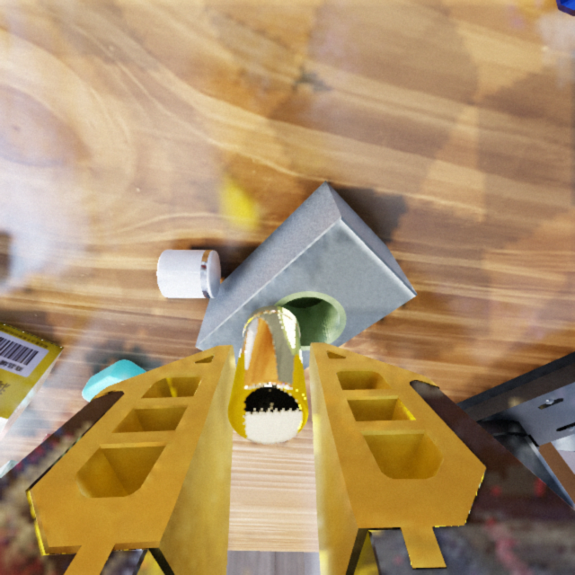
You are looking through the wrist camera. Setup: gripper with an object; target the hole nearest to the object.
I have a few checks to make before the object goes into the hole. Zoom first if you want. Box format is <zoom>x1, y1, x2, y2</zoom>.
<zoom>150, 260, 400, 510</zoom>
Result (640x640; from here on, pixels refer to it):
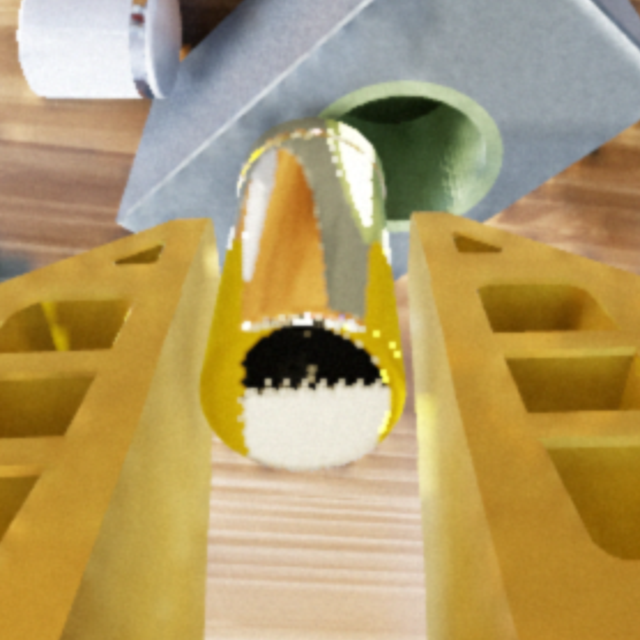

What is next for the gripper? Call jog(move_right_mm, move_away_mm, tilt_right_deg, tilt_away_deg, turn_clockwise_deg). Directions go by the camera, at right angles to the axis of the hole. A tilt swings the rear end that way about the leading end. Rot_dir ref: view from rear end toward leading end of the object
jog(13.5, 1.0, -1, 13, 0)

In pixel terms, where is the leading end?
(312, 181)

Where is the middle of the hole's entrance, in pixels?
(400, 162)

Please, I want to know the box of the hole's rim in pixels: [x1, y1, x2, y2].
[315, 95, 486, 221]

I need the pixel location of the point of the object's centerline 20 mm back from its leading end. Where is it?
(309, 266)

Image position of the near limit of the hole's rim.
(400, 95)

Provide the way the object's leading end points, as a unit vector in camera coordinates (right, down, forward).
[-0.03, -0.39, 0.92]

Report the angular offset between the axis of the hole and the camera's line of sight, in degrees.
43.1

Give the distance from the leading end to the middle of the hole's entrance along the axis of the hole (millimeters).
4

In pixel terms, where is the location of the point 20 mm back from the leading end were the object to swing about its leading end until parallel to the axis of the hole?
(308, 292)

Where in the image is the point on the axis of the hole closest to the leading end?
(402, 182)

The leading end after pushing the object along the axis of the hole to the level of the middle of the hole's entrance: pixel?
(312, 161)
